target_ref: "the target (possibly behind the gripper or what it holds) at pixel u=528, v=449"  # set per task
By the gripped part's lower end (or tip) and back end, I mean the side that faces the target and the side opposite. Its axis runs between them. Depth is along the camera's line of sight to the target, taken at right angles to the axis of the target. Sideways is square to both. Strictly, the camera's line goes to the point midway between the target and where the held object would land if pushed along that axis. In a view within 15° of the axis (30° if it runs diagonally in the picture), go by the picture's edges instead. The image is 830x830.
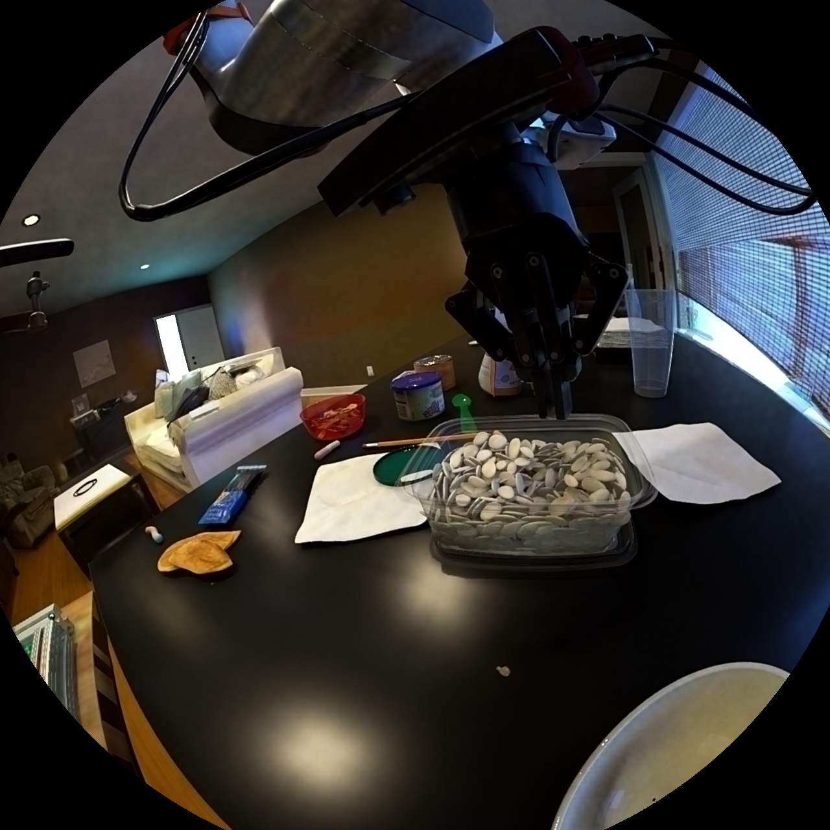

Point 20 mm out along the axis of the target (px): (527, 426)
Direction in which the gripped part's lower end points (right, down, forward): [0.36, 0.90, 0.26]
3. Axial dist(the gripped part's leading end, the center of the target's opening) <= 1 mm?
No
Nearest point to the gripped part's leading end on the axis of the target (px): (526, 411)
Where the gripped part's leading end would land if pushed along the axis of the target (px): (553, 452)
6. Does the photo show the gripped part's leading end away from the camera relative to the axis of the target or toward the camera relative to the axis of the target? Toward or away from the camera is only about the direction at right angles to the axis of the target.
Toward
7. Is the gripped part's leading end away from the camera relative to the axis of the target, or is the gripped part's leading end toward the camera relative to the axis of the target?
Toward
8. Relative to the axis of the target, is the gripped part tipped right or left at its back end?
Left
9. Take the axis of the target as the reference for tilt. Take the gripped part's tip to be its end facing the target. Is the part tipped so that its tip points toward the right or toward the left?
Its tip points toward the right.
